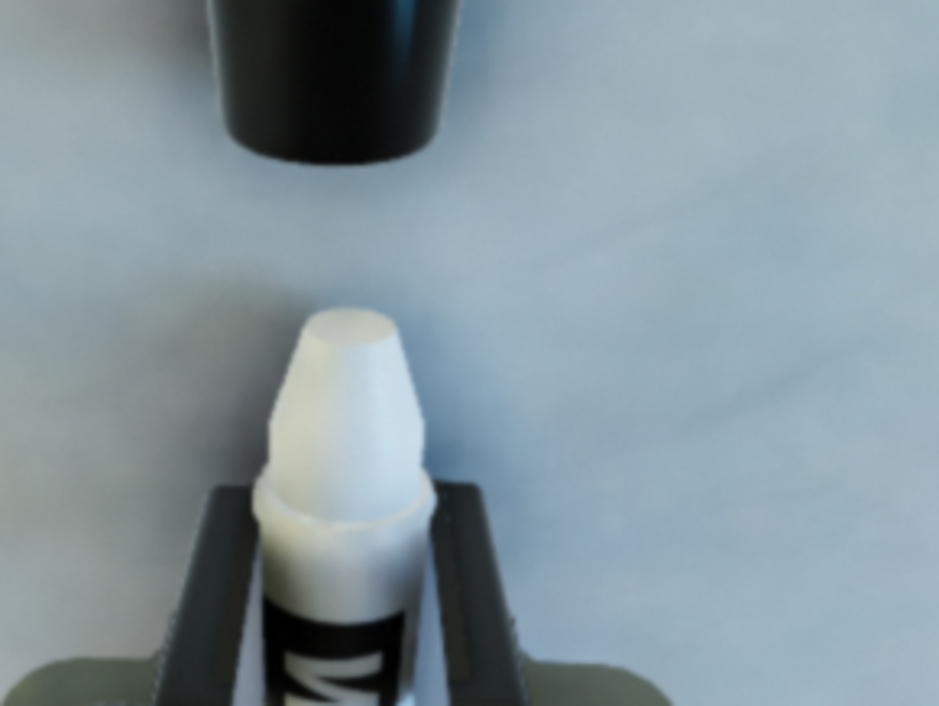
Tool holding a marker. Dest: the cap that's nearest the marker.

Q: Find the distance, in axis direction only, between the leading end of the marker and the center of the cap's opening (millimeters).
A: 20.5

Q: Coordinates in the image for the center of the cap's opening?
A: [331, 122]

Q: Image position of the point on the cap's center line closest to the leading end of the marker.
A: [325, 345]

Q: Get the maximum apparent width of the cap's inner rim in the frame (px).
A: 195

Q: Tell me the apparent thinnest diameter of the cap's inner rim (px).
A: 72

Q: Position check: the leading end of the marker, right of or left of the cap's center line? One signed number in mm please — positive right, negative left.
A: 2.1

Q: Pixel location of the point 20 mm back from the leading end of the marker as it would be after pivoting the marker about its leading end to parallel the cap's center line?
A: [343, 490]

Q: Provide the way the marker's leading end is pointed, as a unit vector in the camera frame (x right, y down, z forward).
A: [0.03, -0.87, -0.50]

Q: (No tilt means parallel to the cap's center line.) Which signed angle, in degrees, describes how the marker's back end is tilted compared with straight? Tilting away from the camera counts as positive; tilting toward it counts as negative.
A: -10°

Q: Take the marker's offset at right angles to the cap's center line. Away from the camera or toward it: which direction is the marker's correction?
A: Toward the camera.

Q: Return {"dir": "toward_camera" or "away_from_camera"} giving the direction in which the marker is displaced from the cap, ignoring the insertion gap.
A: {"dir": "away_from_camera"}

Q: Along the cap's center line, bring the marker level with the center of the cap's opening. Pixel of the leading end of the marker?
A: [359, 109]

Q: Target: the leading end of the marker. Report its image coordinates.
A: [350, 326]

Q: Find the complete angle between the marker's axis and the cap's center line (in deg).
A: 10
